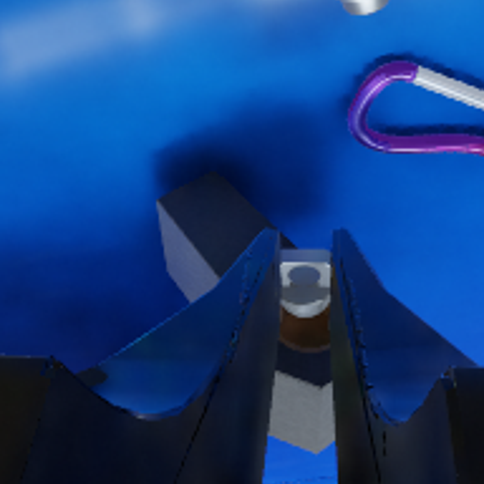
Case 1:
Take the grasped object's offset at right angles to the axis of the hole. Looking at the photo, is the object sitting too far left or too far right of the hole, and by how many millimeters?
Too far left, 1.3 mm
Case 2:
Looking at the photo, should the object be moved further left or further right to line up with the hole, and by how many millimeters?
Further right, 1.3 mm
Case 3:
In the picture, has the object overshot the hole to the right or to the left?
It has overshot to the left.
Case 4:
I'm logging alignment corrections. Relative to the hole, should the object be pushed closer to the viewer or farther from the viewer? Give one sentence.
It should be pushed farther from the viewer.
